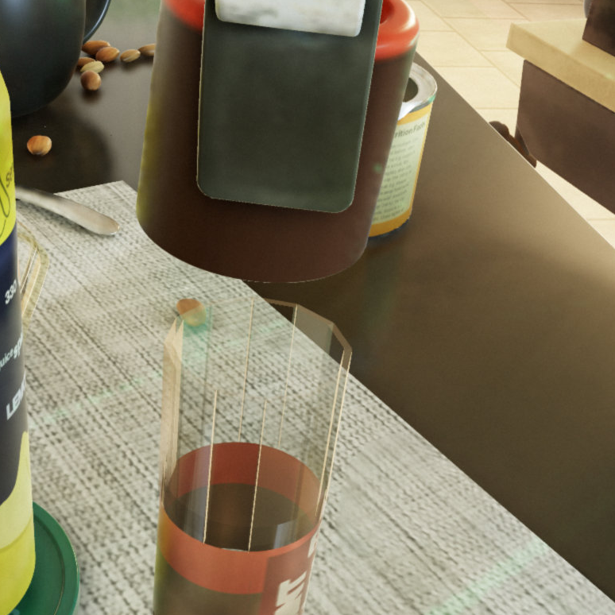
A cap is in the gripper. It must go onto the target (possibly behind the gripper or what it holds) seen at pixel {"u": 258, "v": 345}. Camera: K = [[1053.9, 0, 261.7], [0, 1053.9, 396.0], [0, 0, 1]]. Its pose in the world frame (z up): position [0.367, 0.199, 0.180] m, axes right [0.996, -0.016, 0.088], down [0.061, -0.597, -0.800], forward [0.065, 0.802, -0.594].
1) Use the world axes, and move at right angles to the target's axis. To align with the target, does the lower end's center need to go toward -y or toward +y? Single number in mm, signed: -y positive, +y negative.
4.5
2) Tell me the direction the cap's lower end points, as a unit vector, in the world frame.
[-0.06, 0.03, -1.00]
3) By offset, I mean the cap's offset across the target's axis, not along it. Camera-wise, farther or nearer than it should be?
Farther
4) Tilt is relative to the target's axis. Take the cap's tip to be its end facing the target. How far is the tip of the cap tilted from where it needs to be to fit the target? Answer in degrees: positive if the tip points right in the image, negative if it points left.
-3.4°
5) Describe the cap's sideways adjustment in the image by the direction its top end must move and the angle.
Left, 3.4°
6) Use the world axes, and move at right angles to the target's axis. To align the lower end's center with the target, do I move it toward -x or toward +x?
+x
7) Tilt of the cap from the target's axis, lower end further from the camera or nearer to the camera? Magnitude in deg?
further, 1.3°
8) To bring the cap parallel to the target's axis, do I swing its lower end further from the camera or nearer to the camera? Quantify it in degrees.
nearer, 1.3°
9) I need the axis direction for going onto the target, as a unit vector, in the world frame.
[0.00, 0.00, -1.00]
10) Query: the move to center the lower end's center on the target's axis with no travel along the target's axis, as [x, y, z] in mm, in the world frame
[2.9, -4.5, 0.0]
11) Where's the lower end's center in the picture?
(252, 221)
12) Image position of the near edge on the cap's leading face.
(245, 282)
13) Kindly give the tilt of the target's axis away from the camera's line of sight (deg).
56.3°
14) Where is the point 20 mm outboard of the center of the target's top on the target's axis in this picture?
(269, 244)
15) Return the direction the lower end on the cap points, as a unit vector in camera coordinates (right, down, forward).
[-0.15, 0.78, 0.61]
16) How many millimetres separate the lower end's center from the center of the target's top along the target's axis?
21.7 mm
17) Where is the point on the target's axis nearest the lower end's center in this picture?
(269, 235)
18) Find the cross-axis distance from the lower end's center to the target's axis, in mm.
5.3 mm
